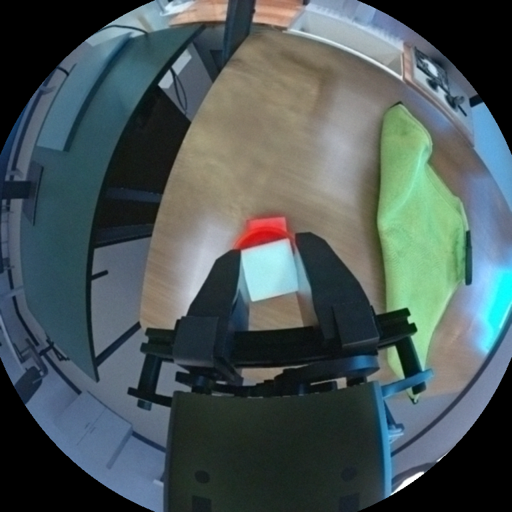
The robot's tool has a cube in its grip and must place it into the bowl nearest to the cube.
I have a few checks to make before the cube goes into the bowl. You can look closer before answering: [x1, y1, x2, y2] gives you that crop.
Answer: [210, 200, 350, 340]
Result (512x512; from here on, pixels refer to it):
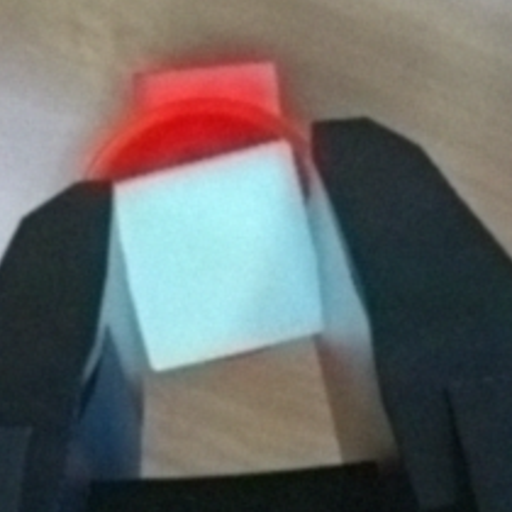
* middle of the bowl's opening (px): (207,236)
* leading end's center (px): (220,236)
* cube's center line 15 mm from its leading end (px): (220,251)
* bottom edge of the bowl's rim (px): (206,351)
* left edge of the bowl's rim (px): (85,233)
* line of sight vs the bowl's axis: 14°
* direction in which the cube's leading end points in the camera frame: [0.08, -0.08, 0.99]

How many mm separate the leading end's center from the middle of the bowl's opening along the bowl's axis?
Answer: Hard to tell when looking along the axis: roughly 4 to 17 mm. A look from the side would help.
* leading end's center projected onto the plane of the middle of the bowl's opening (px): (221,219)

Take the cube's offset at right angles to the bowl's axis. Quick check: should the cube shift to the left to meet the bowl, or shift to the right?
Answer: It should shift to the left.

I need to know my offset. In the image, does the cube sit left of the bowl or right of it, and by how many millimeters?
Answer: Right of it, 2 mm

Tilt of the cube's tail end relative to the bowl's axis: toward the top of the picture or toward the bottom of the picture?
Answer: up

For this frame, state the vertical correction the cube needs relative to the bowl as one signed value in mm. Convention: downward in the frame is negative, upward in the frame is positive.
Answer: -3 mm

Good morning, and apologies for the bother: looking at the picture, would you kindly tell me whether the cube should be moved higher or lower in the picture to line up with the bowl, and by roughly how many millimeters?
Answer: Lower, by 3 mm
